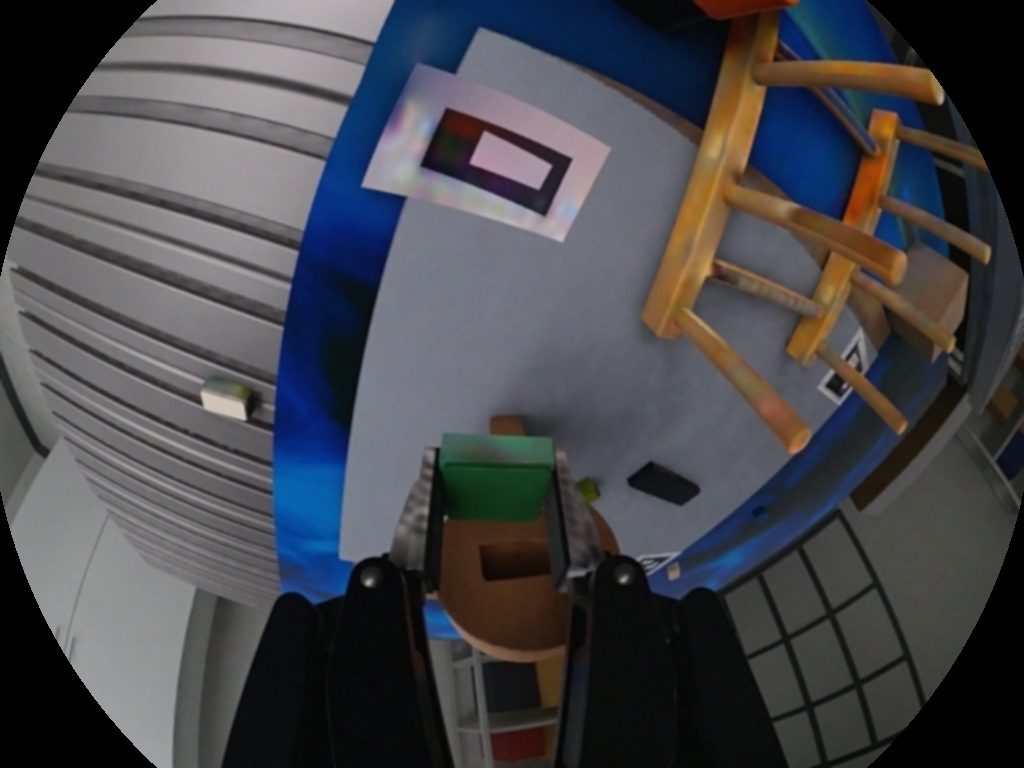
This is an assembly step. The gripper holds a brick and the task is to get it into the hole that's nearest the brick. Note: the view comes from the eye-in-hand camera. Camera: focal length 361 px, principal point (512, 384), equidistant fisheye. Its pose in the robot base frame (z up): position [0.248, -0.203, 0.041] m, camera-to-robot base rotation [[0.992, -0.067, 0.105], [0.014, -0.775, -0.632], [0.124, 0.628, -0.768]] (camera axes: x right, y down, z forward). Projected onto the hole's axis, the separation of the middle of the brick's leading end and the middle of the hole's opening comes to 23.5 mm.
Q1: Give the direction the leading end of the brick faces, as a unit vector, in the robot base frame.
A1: [-0.08, -1.00, -0.02]
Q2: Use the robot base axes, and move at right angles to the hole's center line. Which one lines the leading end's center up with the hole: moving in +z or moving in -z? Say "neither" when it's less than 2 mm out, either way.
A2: +z
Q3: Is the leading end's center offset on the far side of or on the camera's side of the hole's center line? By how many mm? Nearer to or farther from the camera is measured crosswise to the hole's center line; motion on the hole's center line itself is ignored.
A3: Far side, 8.3 mm
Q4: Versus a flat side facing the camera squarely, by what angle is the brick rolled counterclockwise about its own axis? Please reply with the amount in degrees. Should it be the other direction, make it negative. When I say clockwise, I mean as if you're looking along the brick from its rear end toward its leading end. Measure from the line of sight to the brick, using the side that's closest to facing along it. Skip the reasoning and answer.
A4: +4
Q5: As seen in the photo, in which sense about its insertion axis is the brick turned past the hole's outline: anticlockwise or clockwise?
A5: clockwise
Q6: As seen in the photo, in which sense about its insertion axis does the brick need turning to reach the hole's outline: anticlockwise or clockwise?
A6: anticlockwise
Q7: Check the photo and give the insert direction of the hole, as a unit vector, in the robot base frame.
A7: [0.00, -1.00, 0.00]
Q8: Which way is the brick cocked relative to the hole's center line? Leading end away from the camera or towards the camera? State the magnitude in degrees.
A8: 0°
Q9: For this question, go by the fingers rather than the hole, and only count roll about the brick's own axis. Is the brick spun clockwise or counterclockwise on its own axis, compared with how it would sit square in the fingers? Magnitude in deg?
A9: Clockwise, 1°
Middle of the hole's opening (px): (527, 558)
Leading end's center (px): (492, 508)
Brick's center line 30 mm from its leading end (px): (497, 454)
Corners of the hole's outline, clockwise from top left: (478, 545), (568, 535), (577, 569), (481, 581)
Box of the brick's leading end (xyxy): [445, 492, 538, 524]
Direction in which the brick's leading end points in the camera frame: [-0.09, 0.77, 0.64]
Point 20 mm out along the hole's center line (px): (530, 535)
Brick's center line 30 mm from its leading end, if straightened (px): (489, 453)
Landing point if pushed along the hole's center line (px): (493, 538)
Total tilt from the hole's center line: 4°
